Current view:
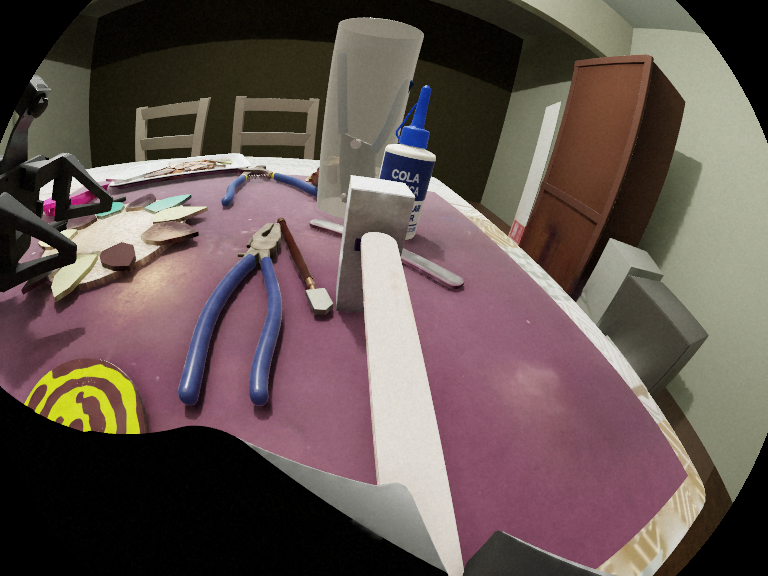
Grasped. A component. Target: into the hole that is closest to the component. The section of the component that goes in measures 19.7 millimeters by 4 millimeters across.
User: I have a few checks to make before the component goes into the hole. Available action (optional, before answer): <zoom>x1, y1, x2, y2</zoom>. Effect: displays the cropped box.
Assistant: <zoom>280, 140, 450, 310</zoom>
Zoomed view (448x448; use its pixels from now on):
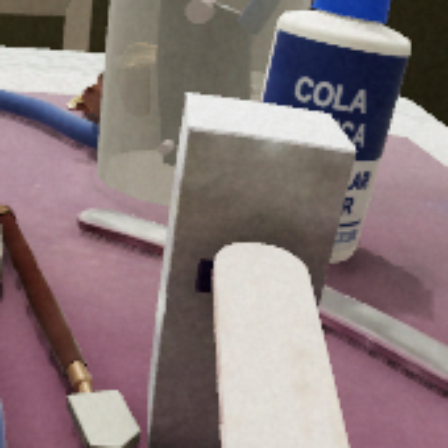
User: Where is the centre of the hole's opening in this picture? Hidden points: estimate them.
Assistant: (251, 281)
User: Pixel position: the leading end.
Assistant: (257, 250)
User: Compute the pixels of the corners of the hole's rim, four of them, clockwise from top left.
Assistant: (203, 260), (303, 271), (296, 301), (198, 290)
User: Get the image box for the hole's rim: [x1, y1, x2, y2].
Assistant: [198, 260, 303, 301]
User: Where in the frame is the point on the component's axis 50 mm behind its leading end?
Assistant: (279, 409)
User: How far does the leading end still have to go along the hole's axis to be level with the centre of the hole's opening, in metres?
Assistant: 0.009 m
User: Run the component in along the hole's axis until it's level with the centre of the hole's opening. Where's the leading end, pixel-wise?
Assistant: (253, 233)
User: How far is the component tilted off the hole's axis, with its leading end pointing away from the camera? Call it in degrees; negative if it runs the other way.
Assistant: -6
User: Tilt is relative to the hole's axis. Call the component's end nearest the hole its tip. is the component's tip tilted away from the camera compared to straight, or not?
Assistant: no
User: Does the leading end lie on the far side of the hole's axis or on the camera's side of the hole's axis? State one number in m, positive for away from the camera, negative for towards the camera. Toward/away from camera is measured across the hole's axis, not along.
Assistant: -0.012
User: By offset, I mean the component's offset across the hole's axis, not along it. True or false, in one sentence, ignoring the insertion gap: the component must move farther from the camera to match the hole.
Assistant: True, it must move farther from the camera.
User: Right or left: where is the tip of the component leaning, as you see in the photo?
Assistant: right
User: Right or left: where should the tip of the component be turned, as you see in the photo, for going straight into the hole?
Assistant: left
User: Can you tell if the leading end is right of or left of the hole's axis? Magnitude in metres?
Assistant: right, 0.003 m
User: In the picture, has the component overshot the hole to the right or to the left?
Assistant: It has overshot to the right.
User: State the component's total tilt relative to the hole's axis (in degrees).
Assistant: 6°
